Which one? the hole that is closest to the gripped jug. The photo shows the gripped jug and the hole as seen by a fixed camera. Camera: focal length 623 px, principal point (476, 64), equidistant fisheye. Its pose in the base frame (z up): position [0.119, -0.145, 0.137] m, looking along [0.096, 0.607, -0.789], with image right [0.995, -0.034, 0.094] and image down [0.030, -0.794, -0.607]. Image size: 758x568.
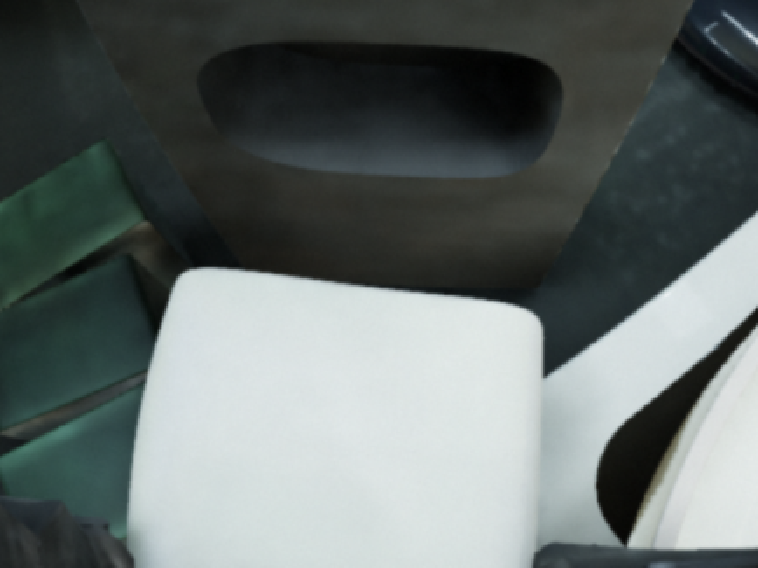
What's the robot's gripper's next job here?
Swing the gripped jug's back end 4 deg right, pivoting on its leading end. Shift the gripped jug 5.9 mm toward the camera. Then push it straight in.
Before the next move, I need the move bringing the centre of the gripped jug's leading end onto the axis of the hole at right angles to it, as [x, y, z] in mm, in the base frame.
[0.9, 0.0, 5.8]
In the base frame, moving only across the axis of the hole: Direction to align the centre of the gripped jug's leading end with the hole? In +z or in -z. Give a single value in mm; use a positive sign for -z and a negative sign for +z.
-5.8
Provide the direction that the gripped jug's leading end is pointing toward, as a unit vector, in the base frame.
[0.09, 1.00, -0.01]
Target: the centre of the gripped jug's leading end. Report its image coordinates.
(357, 315)
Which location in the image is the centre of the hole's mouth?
(377, 119)
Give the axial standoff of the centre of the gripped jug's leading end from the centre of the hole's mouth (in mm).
23.6 mm
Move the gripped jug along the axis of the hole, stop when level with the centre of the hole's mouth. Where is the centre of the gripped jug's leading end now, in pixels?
(371, 142)
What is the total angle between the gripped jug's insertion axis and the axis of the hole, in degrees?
4 deg
